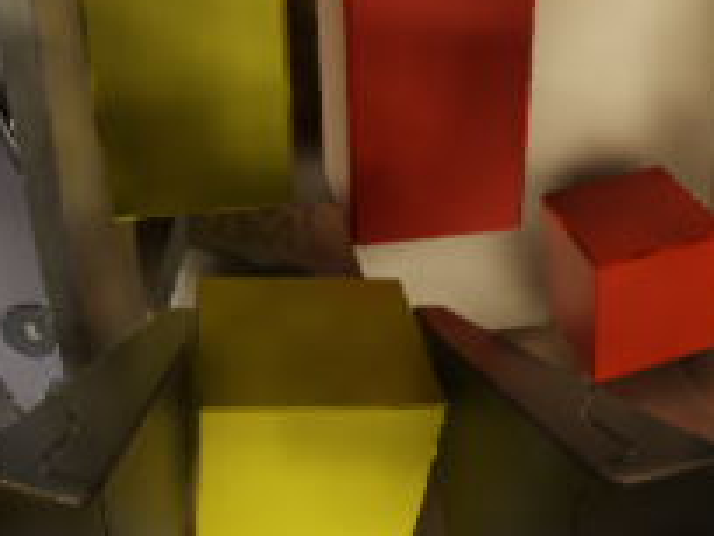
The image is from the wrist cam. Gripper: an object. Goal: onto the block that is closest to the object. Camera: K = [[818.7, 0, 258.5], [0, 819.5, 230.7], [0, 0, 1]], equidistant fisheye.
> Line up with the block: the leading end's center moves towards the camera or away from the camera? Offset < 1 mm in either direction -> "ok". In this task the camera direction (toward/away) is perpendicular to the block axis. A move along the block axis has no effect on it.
away
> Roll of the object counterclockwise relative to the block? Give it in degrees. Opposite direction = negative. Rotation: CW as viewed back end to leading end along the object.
13
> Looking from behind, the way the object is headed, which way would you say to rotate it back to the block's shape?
Clockwise.
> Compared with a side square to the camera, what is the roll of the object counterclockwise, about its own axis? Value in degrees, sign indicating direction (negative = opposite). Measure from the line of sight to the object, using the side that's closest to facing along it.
-13
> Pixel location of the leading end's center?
(291, 357)
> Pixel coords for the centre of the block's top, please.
(254, 338)
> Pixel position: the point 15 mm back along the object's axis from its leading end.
(303, 426)
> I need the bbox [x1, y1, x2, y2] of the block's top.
[146, 243, 369, 418]
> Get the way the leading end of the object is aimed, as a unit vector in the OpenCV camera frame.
[-0.08, -0.50, 0.86]
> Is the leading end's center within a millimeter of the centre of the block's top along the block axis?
no
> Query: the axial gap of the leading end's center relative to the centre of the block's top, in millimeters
11
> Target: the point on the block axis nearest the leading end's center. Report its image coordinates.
(259, 381)
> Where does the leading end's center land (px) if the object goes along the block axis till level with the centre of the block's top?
(284, 315)
